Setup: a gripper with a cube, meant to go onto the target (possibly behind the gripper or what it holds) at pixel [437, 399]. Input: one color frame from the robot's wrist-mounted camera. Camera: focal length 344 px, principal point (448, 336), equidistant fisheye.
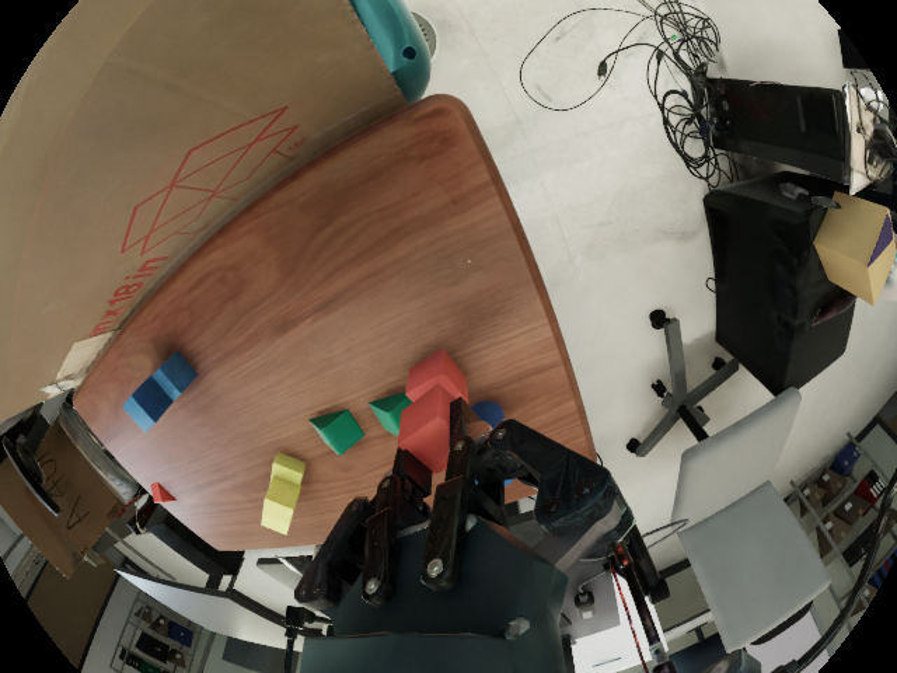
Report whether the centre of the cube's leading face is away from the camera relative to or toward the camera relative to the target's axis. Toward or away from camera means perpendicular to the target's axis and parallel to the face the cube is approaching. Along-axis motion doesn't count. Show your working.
Leading end at (437, 412), target at (437, 399)
Gap along the axis ≈ 22.3 mm
Pushed straight on, it lands at (437, 389)
Its miss has a component of 10.0 px toward the camera
Scale that way ≈ 1.27 px/mm
Offset = 10.0 / 1.27 = 7.9 mm
Answer: toward
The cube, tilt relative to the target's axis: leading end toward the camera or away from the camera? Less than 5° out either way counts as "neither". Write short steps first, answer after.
If it were straight, the cube would be seen about 40° from end-on
It's seen about 37° from end-on
Its rear end leans 40 - 37 = 3° toward the camera, so its leading end points away from the camera
Answer: neither
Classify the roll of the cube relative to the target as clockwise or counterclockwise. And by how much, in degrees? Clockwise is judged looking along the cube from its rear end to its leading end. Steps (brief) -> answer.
Across its leading end, its midline runs from (418, 426) to (456, 398)
Matched to the target, that would run from (417, 424) to (458, 400)
So it's rolled about 6° counterclockwise
Answer: 6° counterclockwise
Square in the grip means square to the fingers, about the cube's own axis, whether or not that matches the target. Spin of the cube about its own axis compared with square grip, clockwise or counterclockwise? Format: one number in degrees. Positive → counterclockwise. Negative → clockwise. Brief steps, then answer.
Across its leading end, its midline runs from (418, 426) to (456, 398)
Square in the fingers, that would run from (417, 424) to (458, 400)
So it's rolled about 5° counterclockwise
Answer: 5
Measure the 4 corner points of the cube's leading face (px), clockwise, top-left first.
(400, 411), (438, 381), (473, 413), (436, 439)
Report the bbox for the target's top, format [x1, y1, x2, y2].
[404, 372, 469, 423]
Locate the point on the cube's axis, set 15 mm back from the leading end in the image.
(437, 429)
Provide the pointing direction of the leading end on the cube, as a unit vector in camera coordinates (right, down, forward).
[-0.05, -0.42, 0.91]
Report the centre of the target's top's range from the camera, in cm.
21.8 cm
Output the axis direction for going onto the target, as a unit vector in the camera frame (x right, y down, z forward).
[-0.02, -0.46, 0.89]
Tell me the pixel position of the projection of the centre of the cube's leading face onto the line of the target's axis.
(437, 423)
